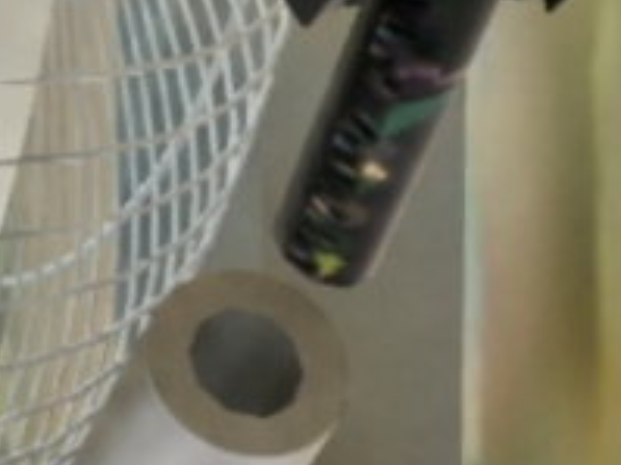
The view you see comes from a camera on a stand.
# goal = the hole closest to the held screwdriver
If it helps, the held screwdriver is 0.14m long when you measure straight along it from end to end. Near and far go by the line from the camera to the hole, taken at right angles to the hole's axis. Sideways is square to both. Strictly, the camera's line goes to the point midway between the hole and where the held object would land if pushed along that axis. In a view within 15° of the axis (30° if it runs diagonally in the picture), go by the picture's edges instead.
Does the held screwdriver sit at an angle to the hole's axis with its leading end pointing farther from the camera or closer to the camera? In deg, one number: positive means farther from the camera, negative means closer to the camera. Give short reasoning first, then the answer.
Leading end at (325, 242)
20 mm back along its center line: (384, 108)
If it were straight, that would be at (394, 128)
The difference has a component of 13.4 px farther from the camera
At about 9.51 px/mm, that's 13.4 / 9.51 = 1.4 mm
Its tail end leans asin(1.4 / 20) = 4° that way, so its leading end points closer to the camera
Final answer: -4

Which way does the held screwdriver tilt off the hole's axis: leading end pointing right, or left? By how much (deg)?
right, 5°

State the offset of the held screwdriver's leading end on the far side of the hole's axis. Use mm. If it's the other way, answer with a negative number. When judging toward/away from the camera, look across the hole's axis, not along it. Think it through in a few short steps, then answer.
Leading end at (325, 242), hole at (248, 362)
Gap along the axis ≈ 22.9 mm
Pushed straight in, it lands at (254, 359)
Its miss has a component of 5.4 px farther from the camera
Scale that way ≈ 8.93 px/mm
Offset = 5.4 / 8.93 = 0.6 mm
Final answer: 0.6

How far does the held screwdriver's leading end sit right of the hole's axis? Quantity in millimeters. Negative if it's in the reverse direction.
0.4
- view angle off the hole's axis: 32°
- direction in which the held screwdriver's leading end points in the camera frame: [-0.19, 0.52, 0.83]
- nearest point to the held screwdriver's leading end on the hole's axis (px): (318, 245)
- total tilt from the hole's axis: 6°
